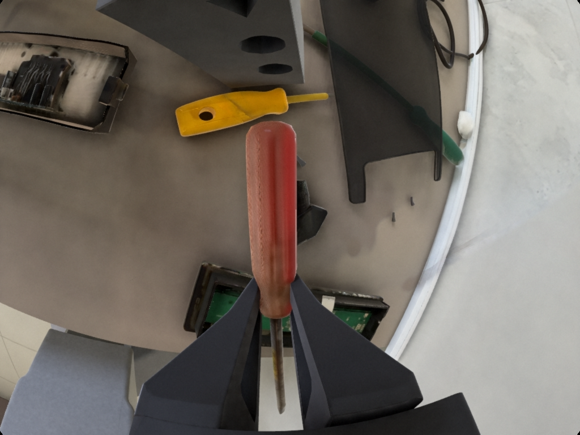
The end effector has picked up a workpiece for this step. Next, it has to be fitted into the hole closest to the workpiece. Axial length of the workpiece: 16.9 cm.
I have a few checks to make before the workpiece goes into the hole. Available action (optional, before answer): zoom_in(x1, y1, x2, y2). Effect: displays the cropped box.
zoom_in(130, 0, 470, 340)
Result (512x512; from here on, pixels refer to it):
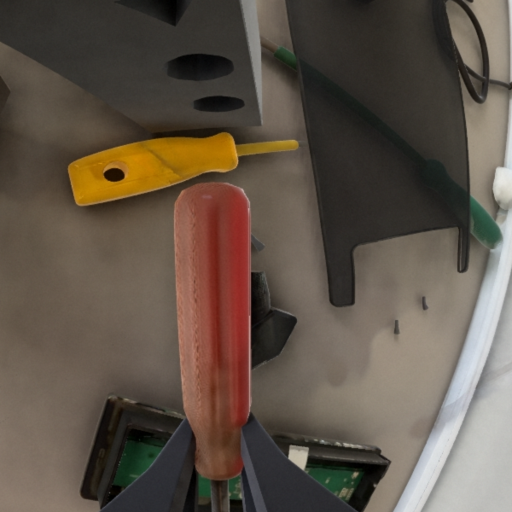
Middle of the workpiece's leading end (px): [212, 182]
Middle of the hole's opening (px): [198, 68]
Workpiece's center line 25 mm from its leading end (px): [214, 286]
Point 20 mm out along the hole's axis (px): [198, 135]
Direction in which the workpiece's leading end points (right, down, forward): [-0.01, -0.96, -0.28]
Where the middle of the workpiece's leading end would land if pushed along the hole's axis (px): [212, 51]
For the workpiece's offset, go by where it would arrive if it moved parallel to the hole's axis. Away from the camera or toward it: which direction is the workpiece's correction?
Away from the camera.
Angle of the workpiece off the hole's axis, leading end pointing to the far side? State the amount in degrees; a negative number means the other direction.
-0.1
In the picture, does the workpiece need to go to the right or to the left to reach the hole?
It needs to go to the left.
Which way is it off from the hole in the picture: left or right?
Right
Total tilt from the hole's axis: 0.1 degrees
